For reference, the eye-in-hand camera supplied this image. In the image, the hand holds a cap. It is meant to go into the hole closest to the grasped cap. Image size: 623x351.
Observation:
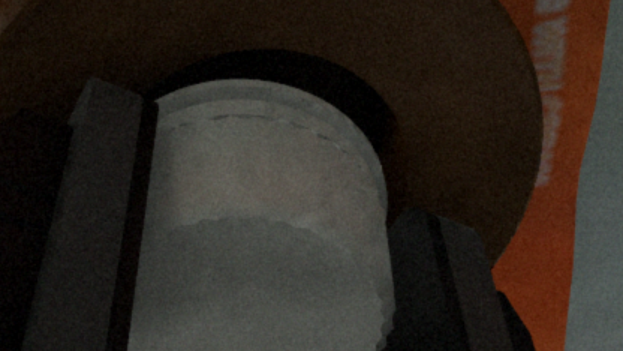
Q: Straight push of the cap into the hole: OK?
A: Not yet. Swing the cap's tail end 7° right, pivoting on its leading end. Move the cap 2.0 mm right. Then slide it straight in.
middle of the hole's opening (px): [257, 187]
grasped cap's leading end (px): [241, 203]
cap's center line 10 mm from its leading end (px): [242, 265]
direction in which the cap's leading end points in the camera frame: [0.00, -0.59, 0.81]
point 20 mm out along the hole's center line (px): [283, 309]
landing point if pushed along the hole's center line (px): [239, 191]
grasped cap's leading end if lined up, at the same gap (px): [259, 199]
